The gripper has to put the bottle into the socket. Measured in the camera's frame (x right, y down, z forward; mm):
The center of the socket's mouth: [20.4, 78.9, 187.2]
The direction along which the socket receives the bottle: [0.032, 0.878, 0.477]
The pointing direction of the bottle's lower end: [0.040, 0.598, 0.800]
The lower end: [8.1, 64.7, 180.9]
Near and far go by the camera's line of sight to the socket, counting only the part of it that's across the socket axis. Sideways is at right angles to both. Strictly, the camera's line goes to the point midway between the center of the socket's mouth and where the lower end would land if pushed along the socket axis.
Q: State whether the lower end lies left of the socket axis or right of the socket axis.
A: Left

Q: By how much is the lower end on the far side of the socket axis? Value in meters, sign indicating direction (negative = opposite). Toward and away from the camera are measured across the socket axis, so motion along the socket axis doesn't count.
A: 0.0004

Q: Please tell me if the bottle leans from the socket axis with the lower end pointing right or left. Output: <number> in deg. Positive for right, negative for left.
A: -1.1

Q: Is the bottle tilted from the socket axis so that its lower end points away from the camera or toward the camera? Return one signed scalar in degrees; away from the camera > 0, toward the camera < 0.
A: 24.7
